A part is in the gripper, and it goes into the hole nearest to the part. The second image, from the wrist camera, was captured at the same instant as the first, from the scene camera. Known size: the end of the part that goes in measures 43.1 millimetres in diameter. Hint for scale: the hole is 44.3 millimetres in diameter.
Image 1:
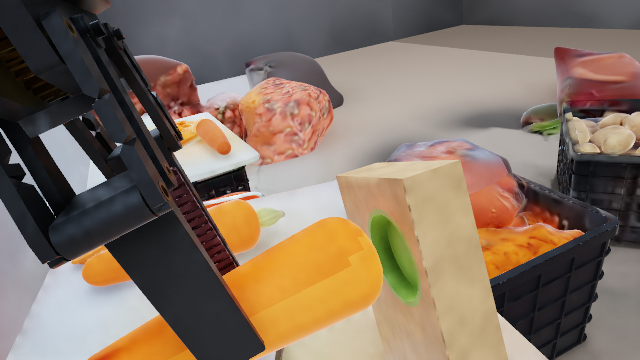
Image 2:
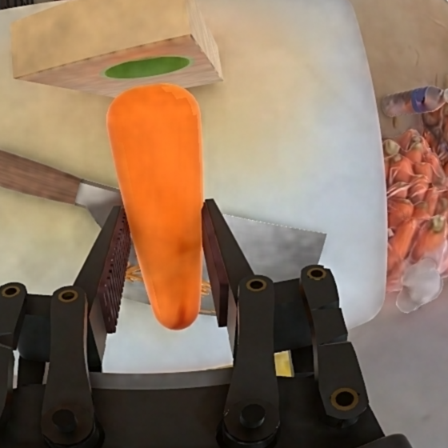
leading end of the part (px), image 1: (371, 248)
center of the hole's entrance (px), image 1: (391, 257)
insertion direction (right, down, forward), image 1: [0.92, -0.29, 0.27]
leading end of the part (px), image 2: (149, 85)
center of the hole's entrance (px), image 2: (147, 68)
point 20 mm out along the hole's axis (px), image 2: (152, 106)
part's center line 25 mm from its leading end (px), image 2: (155, 135)
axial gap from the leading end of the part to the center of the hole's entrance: 10 mm
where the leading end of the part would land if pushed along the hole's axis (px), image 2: (146, 64)
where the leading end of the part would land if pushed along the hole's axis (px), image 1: (389, 241)
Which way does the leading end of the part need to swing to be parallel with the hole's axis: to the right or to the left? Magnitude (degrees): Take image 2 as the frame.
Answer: 1° left
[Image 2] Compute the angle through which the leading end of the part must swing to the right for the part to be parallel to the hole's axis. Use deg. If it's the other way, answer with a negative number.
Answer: -1
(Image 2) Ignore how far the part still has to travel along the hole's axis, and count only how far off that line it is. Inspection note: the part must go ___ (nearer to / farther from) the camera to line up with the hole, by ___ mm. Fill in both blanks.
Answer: Farther from, 9 mm
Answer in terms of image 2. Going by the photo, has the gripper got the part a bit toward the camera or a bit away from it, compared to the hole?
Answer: A bit toward the camera, 9 mm.
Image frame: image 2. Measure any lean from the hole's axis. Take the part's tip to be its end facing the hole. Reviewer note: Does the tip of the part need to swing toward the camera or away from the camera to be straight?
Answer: The tip needs to swing 8° away from the camera.
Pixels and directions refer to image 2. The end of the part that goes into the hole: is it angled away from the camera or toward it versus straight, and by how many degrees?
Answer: Toward the camera, 8°
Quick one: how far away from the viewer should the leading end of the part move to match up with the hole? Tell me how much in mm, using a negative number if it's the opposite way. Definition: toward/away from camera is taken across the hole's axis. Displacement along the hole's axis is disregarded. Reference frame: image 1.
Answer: 5
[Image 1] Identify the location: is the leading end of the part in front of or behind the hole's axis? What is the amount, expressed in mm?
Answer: 5 mm in front
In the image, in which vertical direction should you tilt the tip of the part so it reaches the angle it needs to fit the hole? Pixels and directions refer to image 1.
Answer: Down
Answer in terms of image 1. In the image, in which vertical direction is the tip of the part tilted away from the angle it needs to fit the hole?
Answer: Up
